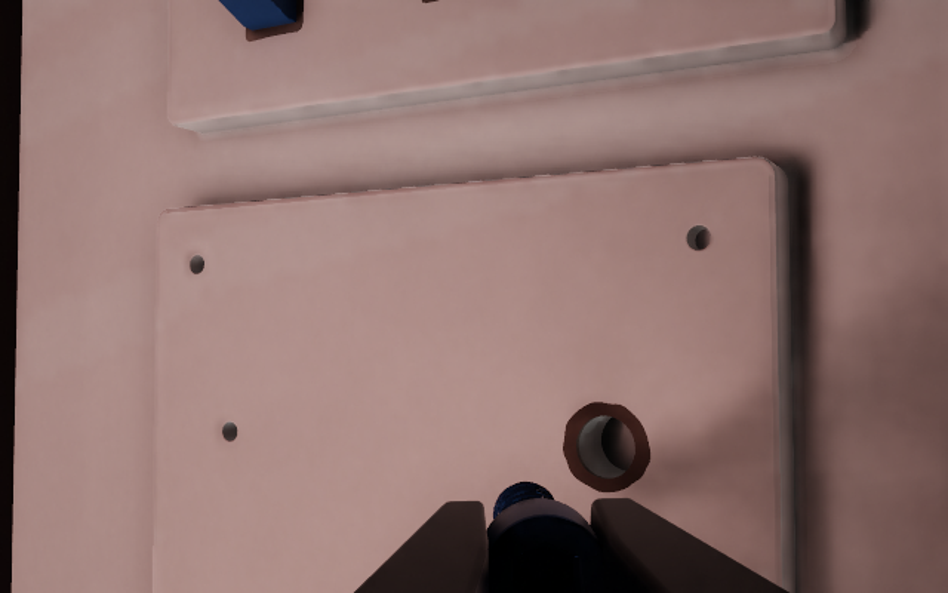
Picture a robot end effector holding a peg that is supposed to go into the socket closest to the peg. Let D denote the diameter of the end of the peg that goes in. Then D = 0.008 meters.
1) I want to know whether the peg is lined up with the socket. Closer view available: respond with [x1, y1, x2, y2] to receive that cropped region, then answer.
[310, 193, 710, 593]
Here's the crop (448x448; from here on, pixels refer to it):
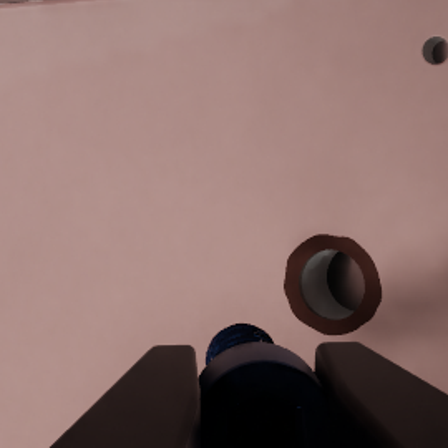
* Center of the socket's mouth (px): [331, 284]
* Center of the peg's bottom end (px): [241, 358]
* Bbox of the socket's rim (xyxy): [299, 250, 364, 319]
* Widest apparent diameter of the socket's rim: 71 px
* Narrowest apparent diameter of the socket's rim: 65 px
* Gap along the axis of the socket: 20.1 mm
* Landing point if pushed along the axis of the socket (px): [309, 335]
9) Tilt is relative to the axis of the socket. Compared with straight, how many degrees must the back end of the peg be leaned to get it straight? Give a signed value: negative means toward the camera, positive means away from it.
+27°
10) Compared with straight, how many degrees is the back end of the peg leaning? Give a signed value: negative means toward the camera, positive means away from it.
-27°
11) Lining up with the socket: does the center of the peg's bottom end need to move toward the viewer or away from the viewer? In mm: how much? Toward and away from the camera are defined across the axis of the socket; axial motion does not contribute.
4.9 mm toward
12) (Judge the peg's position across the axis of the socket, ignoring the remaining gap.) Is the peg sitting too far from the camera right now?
Yes
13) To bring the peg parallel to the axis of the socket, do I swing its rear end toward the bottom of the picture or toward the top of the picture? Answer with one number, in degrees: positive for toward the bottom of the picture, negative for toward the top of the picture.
-12
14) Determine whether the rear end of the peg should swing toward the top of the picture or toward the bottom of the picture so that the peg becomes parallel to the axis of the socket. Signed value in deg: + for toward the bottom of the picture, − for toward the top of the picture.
-12
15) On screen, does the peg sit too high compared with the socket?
No
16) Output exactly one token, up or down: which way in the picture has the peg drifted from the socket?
down
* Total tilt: 30°
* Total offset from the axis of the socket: 7.2 mm
